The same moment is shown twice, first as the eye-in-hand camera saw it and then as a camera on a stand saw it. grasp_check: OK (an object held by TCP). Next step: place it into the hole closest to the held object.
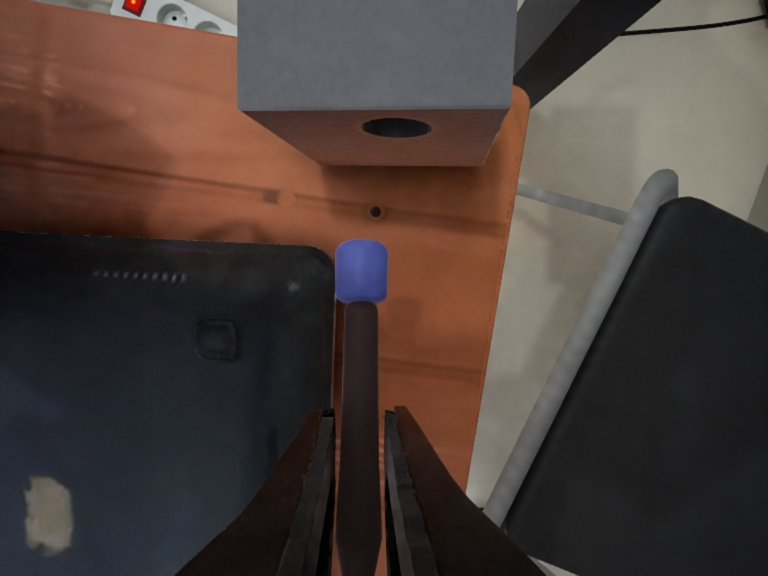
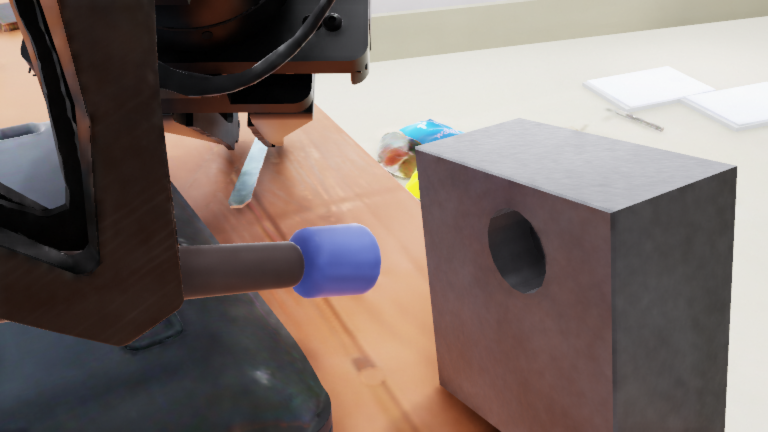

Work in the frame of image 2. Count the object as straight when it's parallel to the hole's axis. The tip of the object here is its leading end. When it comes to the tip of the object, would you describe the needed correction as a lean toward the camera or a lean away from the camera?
Toward
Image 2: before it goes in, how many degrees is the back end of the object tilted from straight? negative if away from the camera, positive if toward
+11°
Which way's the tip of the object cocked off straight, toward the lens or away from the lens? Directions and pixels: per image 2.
Away
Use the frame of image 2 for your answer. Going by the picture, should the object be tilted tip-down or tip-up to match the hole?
tip-up
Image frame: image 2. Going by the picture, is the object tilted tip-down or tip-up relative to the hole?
tip-down
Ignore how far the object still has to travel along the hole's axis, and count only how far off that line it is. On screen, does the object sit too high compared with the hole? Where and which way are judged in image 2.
Yes
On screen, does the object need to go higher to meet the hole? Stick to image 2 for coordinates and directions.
No
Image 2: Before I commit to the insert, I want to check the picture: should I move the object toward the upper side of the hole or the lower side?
Move it toward the lower side in the picture.
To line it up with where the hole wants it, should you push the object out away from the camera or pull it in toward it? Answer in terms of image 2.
Pull in
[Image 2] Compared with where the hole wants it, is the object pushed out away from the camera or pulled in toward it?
Pushed out
